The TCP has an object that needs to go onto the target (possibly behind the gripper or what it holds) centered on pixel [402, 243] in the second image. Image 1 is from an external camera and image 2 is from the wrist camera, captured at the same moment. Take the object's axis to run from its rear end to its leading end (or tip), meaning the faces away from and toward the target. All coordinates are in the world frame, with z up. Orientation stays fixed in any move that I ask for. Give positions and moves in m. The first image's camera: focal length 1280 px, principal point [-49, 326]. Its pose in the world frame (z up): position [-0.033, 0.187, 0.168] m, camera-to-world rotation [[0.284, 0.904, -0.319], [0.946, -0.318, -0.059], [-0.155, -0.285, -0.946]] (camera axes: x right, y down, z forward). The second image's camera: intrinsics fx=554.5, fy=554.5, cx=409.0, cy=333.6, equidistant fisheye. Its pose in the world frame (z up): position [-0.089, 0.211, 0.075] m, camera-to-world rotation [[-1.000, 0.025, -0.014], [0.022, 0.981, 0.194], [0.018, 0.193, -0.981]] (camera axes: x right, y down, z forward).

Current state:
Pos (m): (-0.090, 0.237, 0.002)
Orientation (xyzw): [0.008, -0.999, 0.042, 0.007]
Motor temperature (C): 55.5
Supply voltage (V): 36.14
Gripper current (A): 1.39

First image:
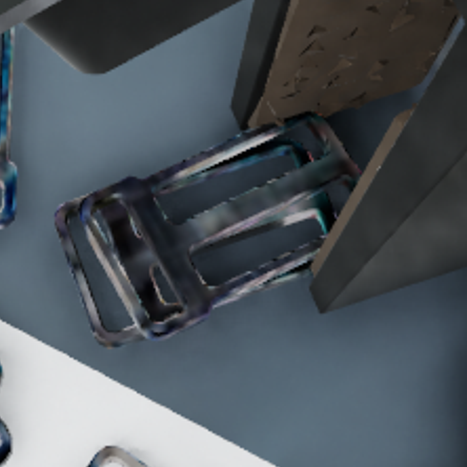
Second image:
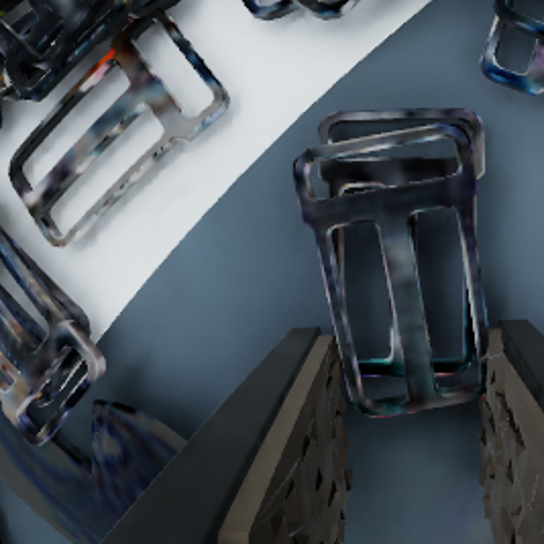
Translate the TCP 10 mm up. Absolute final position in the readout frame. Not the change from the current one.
(-0.090, 0.237, 0.012)
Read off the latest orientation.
[0.008, -0.999, 0.042, 0.007]
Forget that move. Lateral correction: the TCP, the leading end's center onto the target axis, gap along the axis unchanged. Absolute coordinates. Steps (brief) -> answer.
Now at (-0.090, 0.237, 0.002)
Move by (0.000, -0.004, 0.000)
x: -0.090 + 0.000 = -0.090
y: 0.237 - 0.004 = 0.233
z: 0.002 + 0.000 = 0.002
Answer: (-0.090, 0.233, 0.002)
